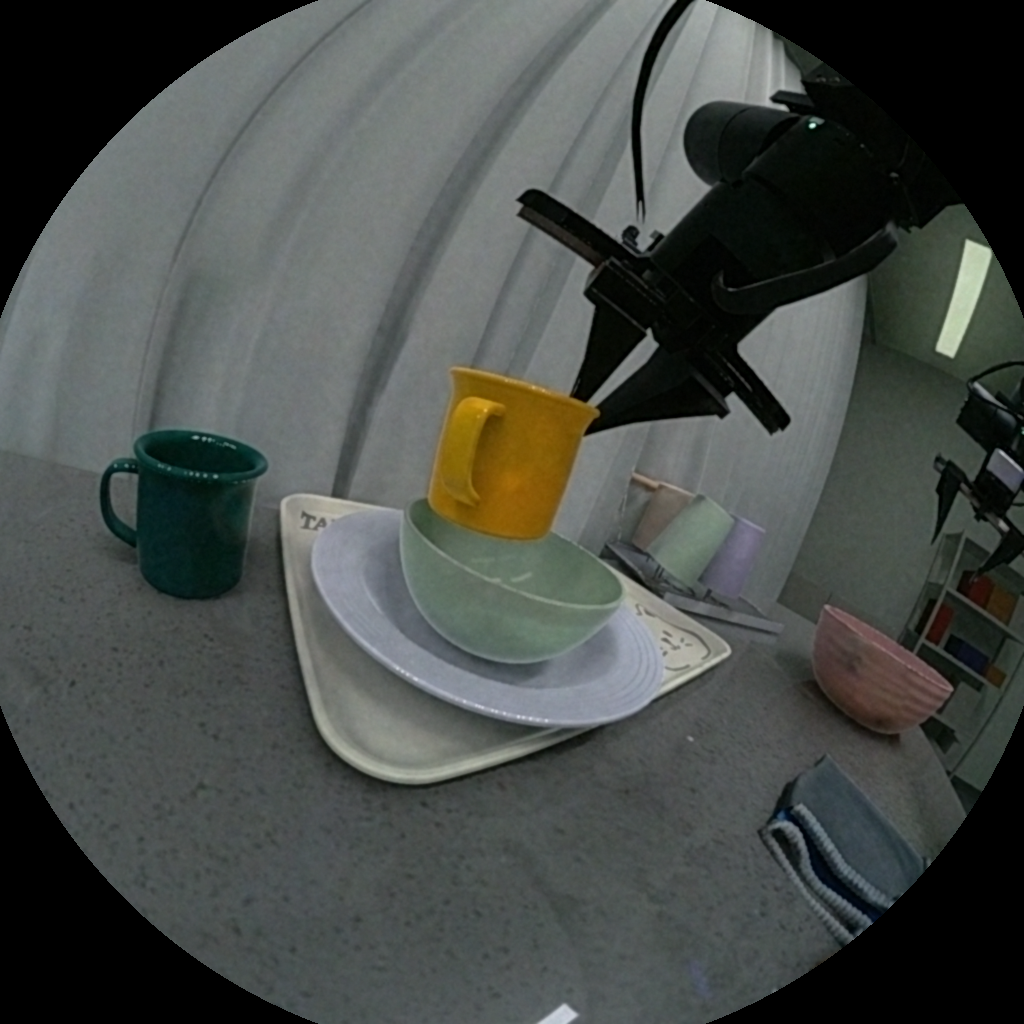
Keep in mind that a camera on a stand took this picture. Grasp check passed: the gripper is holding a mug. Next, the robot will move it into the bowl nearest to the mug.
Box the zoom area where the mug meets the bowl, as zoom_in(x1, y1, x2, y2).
zoom_in(110, 180, 640, 710)
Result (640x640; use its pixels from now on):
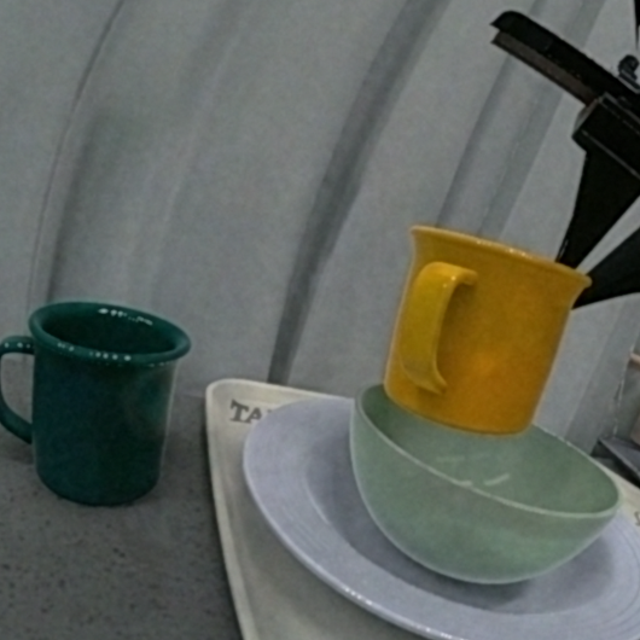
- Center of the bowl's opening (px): (493, 438)
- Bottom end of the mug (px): (457, 404)
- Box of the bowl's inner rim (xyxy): [360, 383, 618, 513]
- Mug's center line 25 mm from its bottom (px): (472, 352)
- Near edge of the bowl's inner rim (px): (482, 491)
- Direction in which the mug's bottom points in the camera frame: [-0.28, 0.92, 0.27]
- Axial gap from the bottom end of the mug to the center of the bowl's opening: 11.6 mm
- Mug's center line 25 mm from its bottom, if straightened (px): (477, 353)
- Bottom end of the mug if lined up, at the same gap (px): (502, 416)
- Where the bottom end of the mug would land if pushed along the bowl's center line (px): (448, 427)

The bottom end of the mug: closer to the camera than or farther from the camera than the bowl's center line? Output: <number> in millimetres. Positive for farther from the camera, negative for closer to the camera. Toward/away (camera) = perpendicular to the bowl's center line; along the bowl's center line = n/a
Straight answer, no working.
-11.1

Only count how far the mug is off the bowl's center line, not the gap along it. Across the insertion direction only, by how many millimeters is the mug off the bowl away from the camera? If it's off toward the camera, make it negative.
-11.1 mm

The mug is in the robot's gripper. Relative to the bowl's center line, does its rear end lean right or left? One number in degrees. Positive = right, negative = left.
-4.7

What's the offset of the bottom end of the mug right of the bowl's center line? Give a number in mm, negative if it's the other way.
-21.5

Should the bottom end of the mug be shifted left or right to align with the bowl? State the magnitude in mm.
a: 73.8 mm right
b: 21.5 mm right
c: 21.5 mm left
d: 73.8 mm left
b

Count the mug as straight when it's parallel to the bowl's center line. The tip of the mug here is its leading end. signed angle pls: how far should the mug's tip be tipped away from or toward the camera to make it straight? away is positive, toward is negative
-3.7°

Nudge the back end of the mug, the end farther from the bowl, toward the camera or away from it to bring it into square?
Away from it
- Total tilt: 6.0 deg
